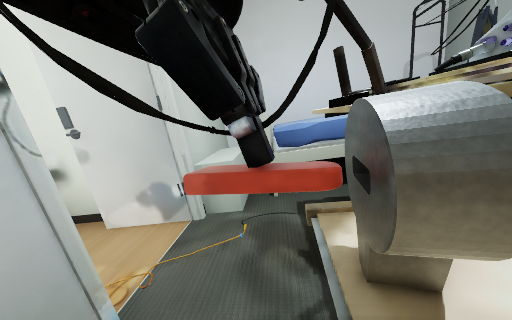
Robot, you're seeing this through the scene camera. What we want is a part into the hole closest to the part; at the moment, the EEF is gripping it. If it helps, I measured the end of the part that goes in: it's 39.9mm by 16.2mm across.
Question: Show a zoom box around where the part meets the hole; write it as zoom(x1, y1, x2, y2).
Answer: zoom(180, 70, 420, 310)
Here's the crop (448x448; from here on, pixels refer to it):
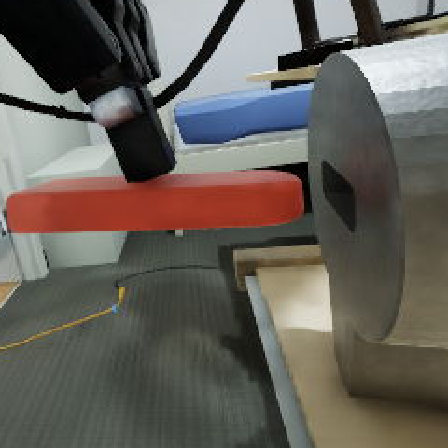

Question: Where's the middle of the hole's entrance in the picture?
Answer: (336, 191)

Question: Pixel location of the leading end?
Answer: (301, 193)

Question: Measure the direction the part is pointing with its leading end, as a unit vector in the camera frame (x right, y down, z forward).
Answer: [0.95, -0.07, -0.30]

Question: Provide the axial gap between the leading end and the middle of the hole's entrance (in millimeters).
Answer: 12.7 mm

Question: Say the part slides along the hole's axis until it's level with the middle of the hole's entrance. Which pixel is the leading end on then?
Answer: (339, 191)

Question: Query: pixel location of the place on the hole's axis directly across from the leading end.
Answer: (299, 193)

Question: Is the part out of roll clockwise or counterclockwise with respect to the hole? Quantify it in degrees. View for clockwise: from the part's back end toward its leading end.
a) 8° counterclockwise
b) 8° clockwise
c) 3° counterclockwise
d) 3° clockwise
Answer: a

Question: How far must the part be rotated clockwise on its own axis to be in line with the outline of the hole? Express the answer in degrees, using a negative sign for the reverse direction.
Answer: +8

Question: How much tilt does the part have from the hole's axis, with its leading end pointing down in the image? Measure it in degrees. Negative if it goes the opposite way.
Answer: +1

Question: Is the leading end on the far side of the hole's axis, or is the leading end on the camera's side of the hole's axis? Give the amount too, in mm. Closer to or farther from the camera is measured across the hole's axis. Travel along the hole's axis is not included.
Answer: Hard to tell from this view: probably between 10.0 mm to the camera's side and 1.0 mm to the far side. A closer look or another angle would help.
